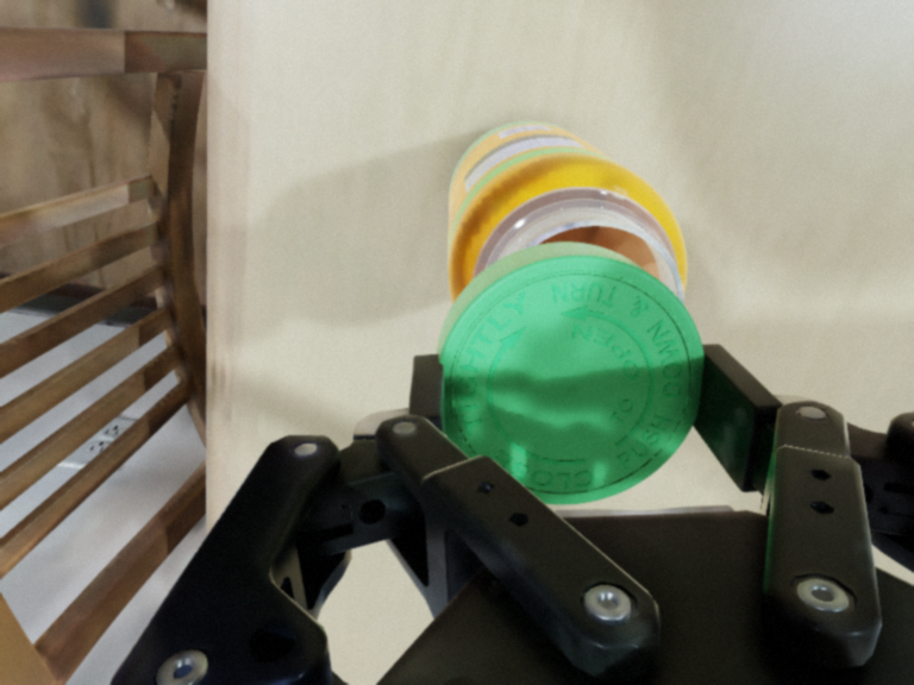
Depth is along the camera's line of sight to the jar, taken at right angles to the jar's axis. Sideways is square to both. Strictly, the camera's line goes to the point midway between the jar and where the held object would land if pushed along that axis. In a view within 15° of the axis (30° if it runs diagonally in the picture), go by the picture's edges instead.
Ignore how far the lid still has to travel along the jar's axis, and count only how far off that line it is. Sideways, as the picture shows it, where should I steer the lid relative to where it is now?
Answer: Further right
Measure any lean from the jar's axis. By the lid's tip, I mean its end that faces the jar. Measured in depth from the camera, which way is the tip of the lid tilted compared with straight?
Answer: Away from the camera
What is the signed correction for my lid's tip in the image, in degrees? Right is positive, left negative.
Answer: 3.8°
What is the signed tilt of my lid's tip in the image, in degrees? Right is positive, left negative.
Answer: -3.8°
